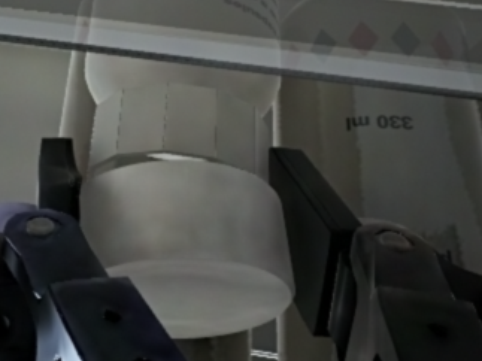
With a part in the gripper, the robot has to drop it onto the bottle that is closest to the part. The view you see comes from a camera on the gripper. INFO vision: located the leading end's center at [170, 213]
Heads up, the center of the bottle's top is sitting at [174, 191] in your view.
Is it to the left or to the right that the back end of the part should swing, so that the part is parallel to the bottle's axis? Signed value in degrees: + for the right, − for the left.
-8
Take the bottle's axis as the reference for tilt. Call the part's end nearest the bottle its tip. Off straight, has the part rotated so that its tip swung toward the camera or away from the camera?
Away from the camera
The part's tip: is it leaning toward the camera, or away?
away
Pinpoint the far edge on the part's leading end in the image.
[169, 257]
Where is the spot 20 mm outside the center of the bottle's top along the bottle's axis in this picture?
[168, 286]
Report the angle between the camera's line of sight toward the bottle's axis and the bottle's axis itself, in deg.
68 deg
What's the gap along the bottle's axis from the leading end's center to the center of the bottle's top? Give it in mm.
5 mm
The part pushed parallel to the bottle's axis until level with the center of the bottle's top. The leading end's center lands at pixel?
[172, 190]
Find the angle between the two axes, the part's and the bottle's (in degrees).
10 deg
